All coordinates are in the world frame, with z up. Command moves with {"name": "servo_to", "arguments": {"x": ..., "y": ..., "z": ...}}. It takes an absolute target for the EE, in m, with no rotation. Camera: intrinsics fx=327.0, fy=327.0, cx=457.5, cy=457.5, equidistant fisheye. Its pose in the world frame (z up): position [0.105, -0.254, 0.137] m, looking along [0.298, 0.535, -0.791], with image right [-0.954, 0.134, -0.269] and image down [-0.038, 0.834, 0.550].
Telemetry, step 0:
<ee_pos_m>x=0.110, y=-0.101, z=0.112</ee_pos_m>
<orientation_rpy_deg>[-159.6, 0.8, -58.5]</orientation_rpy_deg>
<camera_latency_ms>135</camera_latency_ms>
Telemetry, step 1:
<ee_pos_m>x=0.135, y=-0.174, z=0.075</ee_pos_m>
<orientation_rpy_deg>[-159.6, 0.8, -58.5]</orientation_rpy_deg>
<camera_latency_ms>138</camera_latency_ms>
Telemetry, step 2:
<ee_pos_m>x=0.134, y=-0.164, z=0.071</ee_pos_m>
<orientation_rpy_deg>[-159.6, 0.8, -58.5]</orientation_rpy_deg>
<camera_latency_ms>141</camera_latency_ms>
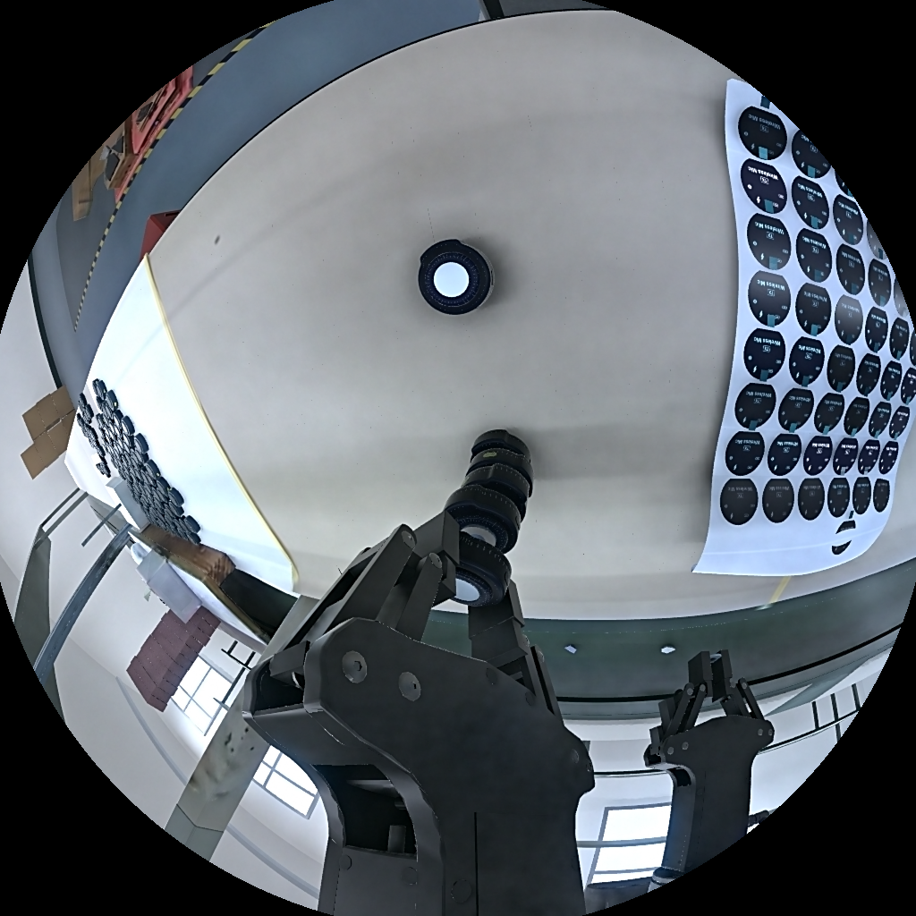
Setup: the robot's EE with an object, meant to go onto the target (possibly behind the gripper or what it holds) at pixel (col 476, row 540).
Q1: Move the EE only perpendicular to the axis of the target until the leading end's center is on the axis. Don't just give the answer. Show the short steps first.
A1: Now at x=0.134, y=-0.164, z=0.071
Move by x=0.000, y=0.002, z=0.000
x: 0.134 + 0.000 = 0.134
y: -0.164 + 0.002 = -0.162
z: 0.071 + 0.000 = 0.071
So: {"name": "servo_to", "arguments": {"x": 0.134, "y": -0.162, "z": 0.071}}
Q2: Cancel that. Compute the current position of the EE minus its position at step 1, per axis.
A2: x=-0.001, y=0.010, z=-0.004
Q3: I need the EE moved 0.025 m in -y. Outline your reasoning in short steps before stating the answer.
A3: Now at x=0.134, y=-0.164, z=0.071
Move by x=0.000, y=-0.025, z=0.000
x: 0.134 + 0.000 = 0.134
y: -0.164 - 0.025 = -0.189
z: 0.071 + 0.000 = 0.071
So: {"name": "servo_to", "arguments": {"x": 0.134, "y": -0.189, "z": 0.071}}
